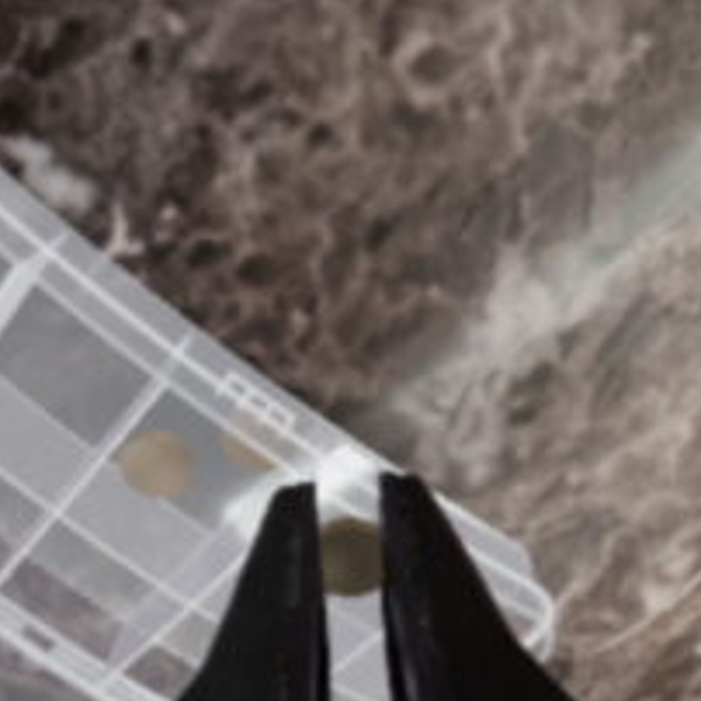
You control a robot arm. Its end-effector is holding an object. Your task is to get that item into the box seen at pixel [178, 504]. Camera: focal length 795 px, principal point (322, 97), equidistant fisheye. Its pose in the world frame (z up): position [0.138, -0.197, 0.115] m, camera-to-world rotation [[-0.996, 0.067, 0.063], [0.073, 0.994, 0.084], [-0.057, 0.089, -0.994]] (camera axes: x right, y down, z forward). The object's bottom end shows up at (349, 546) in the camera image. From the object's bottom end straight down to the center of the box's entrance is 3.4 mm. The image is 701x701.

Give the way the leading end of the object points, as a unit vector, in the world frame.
[0.07, 0.03, -1.00]
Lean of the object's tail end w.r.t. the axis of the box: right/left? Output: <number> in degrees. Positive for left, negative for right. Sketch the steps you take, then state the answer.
Leading end at (349, 546)
10 mm back along its center line: (352, 589)
If it were straight, that would be at (347, 591)
The difference has a component of 4.4 px right
At about 7.93 px/mm, that's 4.4 / 7.93 = 0.6 mm
Its tail end leans asin(0.6 / 10) = 3° that way, so its leading end points left
=> -3
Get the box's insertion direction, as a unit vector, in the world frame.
[0.00, 0.00, -1.00]
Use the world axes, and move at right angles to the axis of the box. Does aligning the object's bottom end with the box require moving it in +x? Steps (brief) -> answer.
Move right ≈ -24.3 mm, along [-0.96, 0.27, 0.00]
Move away from the camera ≈ 1.6 mm, along [0.27, 0.96, 0.00]
x: -24.3 × -0.96 + 1.6 × 0.27 = 23.8 mm
=> yes
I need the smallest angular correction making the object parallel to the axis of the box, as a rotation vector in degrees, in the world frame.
[-2, 4, 0]
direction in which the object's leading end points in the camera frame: [-0.01, -0.05, 1.00]
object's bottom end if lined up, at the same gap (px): (173, 517)
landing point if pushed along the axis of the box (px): (350, 531)
